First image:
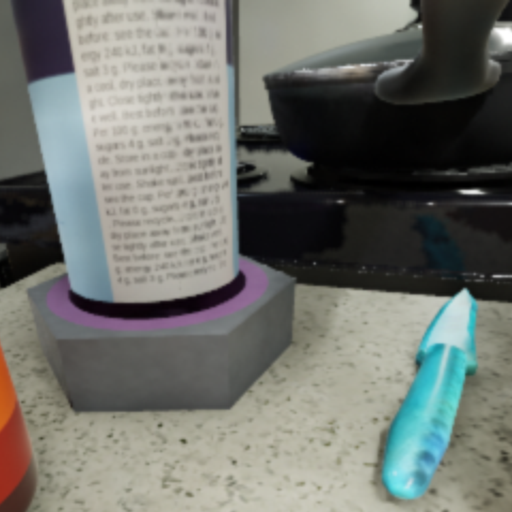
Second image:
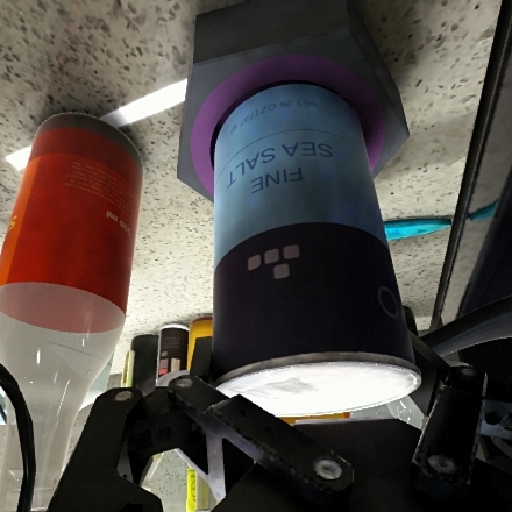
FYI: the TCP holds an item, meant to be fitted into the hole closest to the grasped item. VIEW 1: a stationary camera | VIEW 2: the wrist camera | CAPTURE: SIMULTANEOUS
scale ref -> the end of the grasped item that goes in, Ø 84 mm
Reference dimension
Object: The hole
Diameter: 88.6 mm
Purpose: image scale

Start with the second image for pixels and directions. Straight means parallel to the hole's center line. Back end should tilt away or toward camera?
away

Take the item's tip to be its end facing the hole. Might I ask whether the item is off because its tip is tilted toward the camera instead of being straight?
No

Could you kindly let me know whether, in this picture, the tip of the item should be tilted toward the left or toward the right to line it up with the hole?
The tip should be tilted toward the right.

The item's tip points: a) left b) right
a

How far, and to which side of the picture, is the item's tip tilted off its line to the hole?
2° to the left

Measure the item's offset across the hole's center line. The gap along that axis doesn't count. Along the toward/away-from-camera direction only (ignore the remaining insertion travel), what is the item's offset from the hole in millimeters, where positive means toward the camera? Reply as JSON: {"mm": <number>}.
{"mm": 2.0}

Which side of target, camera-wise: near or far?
Near.

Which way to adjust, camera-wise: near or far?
Far.
